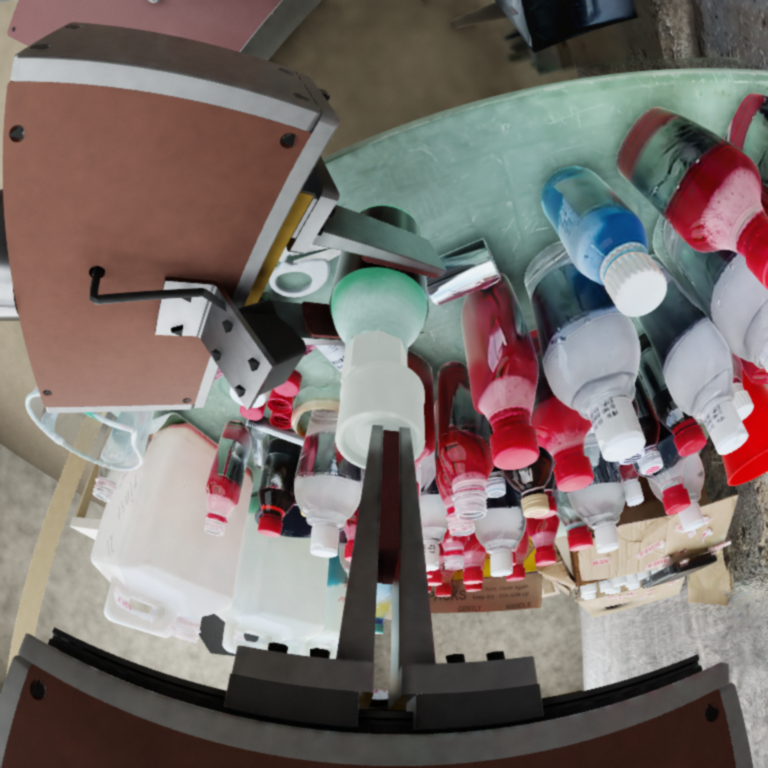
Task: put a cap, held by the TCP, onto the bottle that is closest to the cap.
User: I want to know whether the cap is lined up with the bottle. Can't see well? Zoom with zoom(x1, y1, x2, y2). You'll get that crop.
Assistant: zoom(310, 310, 470, 470)
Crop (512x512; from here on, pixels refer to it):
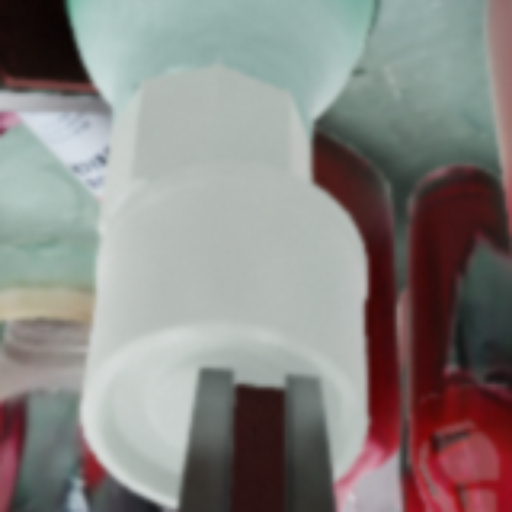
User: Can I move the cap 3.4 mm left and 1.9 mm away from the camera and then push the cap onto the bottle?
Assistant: No. Swing the cap's rear end 12 degrees away from the camera, pivoting on its leading end. Then make that move, and push it straight on.
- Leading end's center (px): (232, 264)
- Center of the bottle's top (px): (204, 238)
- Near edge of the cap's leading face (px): (239, 154)
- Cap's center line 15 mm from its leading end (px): (227, 353)
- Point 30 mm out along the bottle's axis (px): (191, 456)
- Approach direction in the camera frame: [0.03, -0.77, 0.64]
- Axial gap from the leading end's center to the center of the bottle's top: 5.3 mm
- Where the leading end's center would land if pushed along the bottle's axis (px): (233, 229)
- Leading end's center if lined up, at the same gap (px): (202, 272)
